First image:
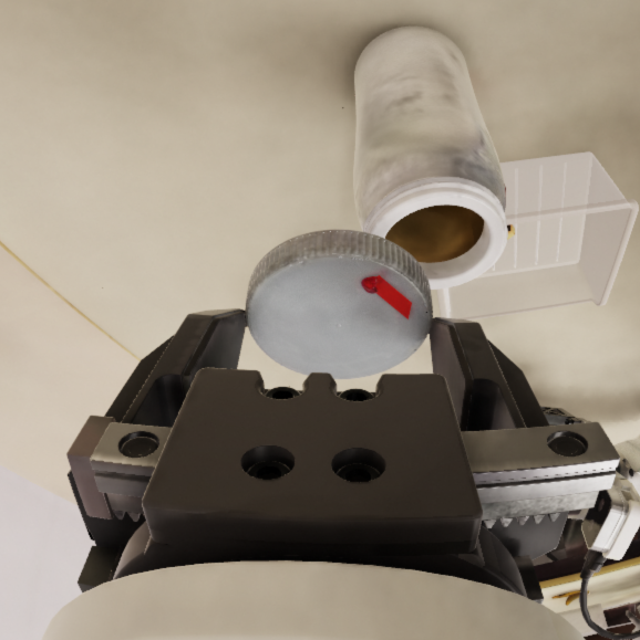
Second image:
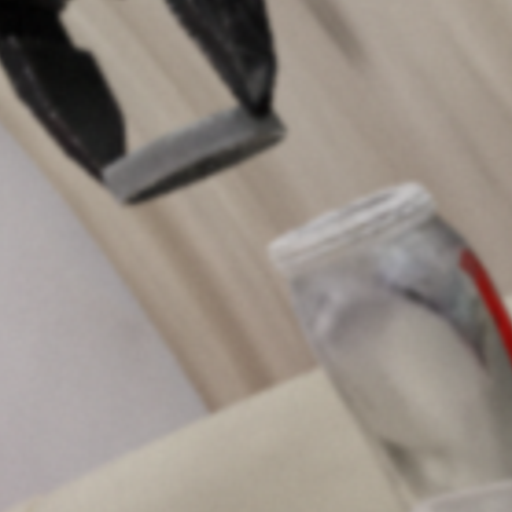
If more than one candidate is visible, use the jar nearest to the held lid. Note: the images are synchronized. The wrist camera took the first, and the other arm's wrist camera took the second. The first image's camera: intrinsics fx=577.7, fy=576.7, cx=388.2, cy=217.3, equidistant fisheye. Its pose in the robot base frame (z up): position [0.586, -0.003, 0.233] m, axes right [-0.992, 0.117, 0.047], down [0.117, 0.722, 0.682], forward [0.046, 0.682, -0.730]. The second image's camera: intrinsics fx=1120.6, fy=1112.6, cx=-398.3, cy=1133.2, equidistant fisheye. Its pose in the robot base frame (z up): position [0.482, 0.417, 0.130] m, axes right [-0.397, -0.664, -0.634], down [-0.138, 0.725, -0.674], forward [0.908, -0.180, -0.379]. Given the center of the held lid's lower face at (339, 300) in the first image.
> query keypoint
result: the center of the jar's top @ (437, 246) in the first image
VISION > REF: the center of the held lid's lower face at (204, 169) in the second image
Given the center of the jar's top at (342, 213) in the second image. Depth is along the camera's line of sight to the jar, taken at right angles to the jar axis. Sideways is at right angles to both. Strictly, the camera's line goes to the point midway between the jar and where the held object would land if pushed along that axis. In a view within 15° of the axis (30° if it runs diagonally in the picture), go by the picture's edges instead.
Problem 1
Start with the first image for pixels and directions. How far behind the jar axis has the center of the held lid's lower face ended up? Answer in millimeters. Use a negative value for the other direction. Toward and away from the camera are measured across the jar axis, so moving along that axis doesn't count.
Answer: -5.3

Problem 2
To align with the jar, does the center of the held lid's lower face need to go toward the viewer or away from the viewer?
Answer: away

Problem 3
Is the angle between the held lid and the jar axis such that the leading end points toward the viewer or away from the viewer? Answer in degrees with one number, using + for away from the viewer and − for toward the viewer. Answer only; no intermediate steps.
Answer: 6.2

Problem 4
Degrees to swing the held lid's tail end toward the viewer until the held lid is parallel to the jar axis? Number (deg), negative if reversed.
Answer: -6.2

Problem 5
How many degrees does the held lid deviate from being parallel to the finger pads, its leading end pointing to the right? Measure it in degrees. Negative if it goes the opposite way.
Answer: -1.0
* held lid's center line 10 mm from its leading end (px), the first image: (338, 327)
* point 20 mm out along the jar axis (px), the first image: (444, 295)
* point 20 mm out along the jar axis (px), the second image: (294, 141)
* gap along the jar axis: 23.5 mm
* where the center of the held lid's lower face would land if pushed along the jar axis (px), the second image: (257, 246)
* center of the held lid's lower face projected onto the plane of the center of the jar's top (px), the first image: (340, 240)

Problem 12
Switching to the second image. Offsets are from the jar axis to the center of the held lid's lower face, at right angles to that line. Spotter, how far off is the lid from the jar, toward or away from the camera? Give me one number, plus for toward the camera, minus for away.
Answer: -17.5 mm

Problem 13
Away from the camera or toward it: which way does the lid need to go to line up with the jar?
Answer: toward
